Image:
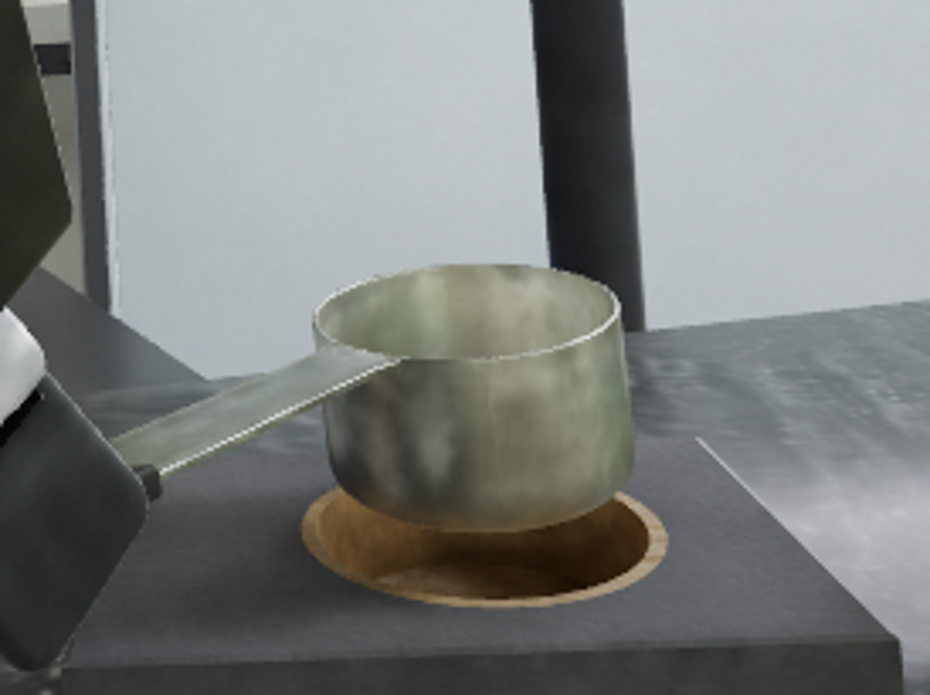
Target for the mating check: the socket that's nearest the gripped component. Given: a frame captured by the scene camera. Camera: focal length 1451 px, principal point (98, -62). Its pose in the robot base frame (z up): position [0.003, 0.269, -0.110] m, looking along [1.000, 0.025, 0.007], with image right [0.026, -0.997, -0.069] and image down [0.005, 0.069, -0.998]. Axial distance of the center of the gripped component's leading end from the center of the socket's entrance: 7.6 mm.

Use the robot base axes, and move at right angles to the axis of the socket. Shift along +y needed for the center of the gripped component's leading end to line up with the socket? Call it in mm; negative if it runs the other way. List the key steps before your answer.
Move right ≈ -0.8 mm, along [-0.20, -0.98, 0.00]
Move farther from the camera ≈ -0.5 mm, along [0.98, -0.20, 0.00]
y: -0.8 × -0.98 + -0.5 × -0.2 = 0.9 mm
Final answer: +0.9
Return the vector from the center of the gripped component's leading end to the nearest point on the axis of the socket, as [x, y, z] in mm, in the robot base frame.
[-0.3, 0.9, 0.0]
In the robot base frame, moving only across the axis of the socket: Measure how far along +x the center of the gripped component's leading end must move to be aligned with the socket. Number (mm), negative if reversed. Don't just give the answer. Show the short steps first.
Move right ≈ -0.8 mm, along [-0.20, -0.98, 0.00]
Move farther from the camera ≈ -0.5 mm, along [0.98, -0.20, 0.00]
x: -0.8 × -0.2 + -0.5 × 0.98 = -0.3 mm
Final answer: -0.3
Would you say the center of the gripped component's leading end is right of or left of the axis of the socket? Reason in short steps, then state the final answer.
Bottom at (480, 471), socket at (478, 526)
Gap along the axis ≈ 7.6 mm
Pushed straight in, it lands at (484, 525)
Its miss has a component of 5.9 px right
Scale that way ≈ 7.26 px/mm
Offset = 5.9 / 7.26 = 0.8 mm
Final answer: right
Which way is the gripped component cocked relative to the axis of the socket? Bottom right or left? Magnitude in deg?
right, 2°
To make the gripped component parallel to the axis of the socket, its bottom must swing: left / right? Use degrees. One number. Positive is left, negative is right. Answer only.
+2
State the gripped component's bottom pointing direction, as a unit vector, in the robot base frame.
[0.06, -0.05, -1.00]
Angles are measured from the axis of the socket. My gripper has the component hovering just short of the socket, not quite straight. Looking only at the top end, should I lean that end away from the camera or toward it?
Away from the camera.
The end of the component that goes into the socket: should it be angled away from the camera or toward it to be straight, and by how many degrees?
Toward the camera, 4°
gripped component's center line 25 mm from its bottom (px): (461, 299)
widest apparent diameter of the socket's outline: 332 px
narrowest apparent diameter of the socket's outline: 131 px
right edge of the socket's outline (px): (648, 530)
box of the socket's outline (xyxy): [317, 468, 649, 599]
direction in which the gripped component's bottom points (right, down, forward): [0.12, 0.99, 0.05]
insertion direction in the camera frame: [0.07, 1.00, -0.01]
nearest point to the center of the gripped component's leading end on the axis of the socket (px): (474, 473)
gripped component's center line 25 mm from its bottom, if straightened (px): (468, 296)
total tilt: 4°
